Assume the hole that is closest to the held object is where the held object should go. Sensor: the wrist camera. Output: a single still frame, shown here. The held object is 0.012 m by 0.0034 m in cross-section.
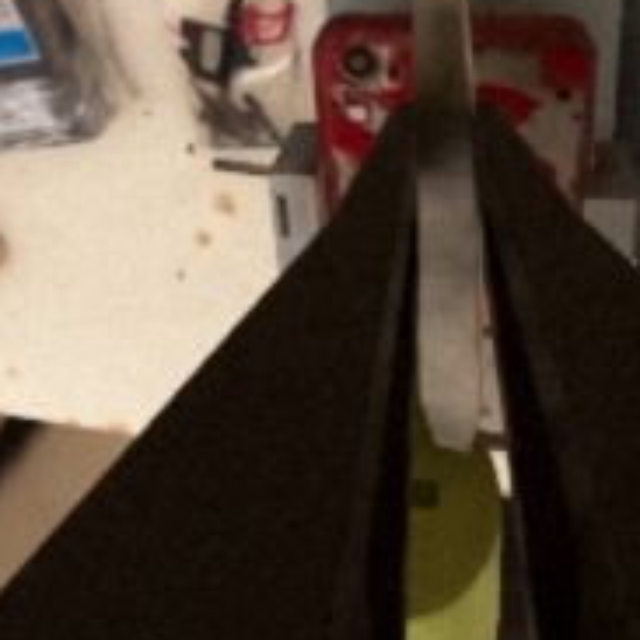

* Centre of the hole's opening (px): (404, 492)
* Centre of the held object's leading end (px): (453, 442)
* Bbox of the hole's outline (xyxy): [368, 474, 440, 510]
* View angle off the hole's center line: 30°
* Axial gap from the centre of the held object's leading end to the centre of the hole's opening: 8.0 mm
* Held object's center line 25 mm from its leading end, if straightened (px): (453, 343)
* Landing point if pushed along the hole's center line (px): (454, 471)
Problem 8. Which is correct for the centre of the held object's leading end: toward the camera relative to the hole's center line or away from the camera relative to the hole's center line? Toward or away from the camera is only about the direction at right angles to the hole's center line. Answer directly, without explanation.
Away
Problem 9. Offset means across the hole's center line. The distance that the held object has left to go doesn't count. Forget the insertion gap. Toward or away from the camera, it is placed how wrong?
Too far away from the camera
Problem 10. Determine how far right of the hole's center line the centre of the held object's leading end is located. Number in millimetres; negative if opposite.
9.5
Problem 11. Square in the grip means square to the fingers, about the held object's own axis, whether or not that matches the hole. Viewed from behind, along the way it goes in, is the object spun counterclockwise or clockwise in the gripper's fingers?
clockwise
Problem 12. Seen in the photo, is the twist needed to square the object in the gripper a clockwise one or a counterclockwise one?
It's a counterclockwise twist.
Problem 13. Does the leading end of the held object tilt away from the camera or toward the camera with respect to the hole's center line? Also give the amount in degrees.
1° toward
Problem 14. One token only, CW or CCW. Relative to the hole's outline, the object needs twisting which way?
CCW
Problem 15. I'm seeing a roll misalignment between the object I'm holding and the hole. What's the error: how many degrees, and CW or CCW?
9° CW
